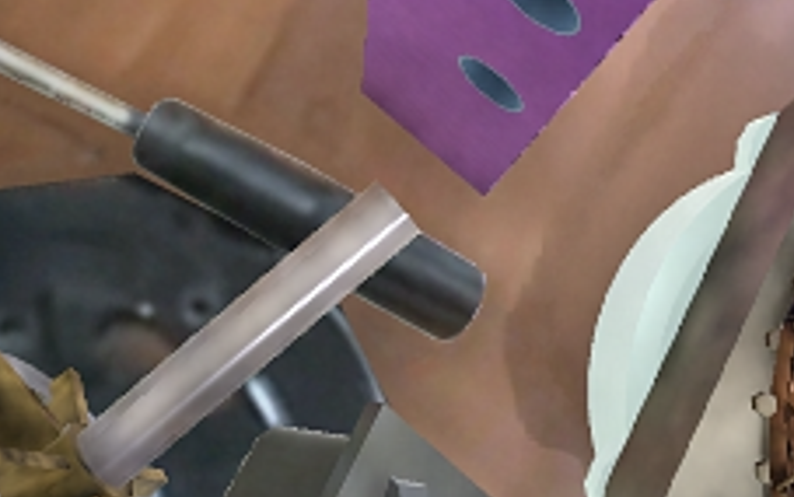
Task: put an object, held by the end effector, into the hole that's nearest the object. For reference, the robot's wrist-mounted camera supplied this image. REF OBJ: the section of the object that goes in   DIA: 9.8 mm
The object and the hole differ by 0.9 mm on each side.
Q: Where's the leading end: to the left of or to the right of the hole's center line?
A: right
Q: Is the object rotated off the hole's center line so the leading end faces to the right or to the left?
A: right
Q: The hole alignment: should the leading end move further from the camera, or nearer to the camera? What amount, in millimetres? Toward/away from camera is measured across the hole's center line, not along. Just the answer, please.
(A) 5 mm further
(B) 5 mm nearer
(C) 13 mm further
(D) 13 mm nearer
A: A
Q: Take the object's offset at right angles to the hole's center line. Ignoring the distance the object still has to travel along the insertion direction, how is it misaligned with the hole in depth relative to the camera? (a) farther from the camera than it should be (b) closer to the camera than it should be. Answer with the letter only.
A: b
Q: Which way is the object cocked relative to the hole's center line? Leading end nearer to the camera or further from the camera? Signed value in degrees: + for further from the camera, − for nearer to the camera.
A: -8.4
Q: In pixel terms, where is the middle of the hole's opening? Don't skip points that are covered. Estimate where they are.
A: (490, 84)
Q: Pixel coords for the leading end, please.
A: (398, 205)
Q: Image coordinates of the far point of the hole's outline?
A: (483, 93)
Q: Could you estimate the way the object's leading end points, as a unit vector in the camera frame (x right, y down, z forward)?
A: [0.76, -0.65, 0.01]
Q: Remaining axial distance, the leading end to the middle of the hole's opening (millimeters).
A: 25 mm
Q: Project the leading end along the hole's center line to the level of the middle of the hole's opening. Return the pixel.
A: (506, 84)
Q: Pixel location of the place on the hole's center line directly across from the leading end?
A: (386, 201)
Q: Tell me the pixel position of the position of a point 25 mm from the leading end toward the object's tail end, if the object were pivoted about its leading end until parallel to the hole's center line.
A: (283, 336)
